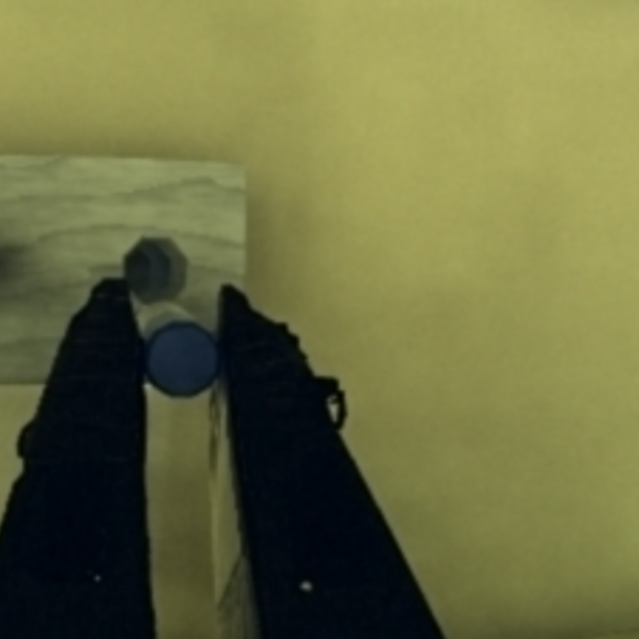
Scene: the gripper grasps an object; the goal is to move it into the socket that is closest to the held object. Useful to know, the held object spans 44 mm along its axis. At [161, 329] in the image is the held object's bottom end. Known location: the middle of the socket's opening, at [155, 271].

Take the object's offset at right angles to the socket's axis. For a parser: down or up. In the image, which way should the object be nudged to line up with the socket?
up
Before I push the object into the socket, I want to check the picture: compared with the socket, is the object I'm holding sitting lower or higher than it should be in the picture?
lower
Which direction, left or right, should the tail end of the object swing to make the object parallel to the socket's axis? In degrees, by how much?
10° right
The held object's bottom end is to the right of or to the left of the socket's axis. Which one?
Right
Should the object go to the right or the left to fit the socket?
It should go to the left.
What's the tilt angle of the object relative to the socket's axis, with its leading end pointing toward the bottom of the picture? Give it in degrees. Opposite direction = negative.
0
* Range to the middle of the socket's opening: 14.1 cm
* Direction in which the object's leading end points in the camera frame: [0.00, -0.08, 1.00]
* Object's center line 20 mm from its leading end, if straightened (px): [194, 339]
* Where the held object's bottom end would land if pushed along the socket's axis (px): [160, 328]
